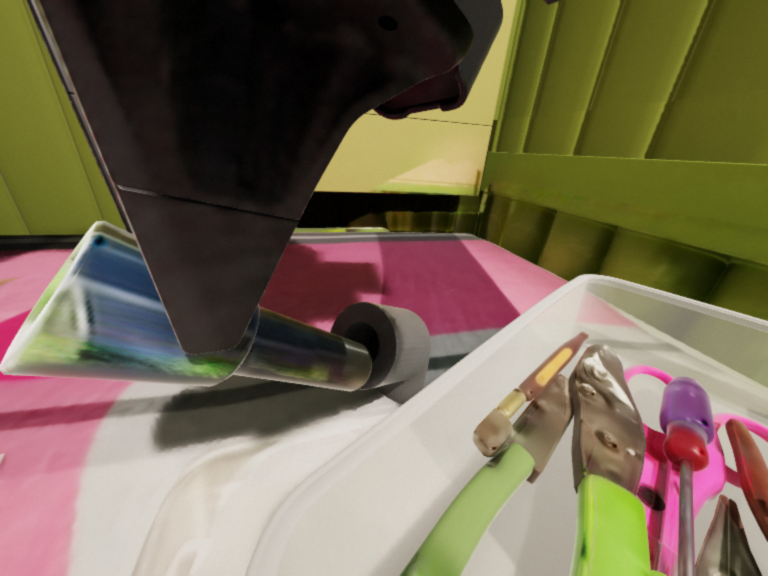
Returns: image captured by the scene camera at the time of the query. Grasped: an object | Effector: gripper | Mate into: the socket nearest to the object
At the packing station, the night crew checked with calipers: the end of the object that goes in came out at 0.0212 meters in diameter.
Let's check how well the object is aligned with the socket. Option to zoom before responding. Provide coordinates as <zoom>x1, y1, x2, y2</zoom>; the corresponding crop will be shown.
<zoom>220, 280, 420, 480</zoom>
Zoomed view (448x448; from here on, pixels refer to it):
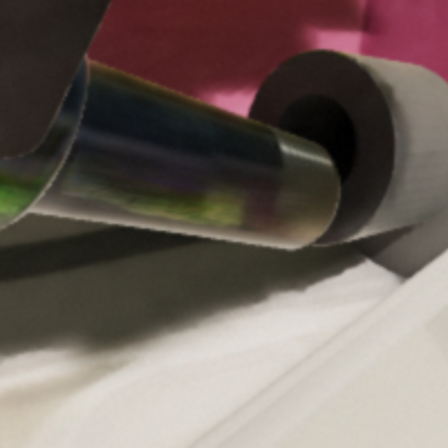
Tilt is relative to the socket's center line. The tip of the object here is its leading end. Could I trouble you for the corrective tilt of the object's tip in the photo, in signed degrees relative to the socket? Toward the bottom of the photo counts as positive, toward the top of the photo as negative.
-14.3°
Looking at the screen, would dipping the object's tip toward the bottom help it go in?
No
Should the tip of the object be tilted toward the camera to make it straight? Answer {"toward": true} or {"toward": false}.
{"toward": false}
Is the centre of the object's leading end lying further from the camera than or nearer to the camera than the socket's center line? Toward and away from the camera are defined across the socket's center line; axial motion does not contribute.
nearer
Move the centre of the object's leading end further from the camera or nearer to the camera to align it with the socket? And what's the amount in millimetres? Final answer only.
further, 2.5 mm
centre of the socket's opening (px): (313, 145)
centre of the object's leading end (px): (301, 194)
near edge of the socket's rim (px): (355, 140)
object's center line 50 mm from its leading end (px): (75, 135)
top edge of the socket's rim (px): (310, 93)
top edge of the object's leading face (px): (306, 142)
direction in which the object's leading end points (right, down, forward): [0.57, 0.37, 0.73]
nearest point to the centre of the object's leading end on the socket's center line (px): (289, 145)
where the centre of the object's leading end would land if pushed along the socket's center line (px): (325, 191)
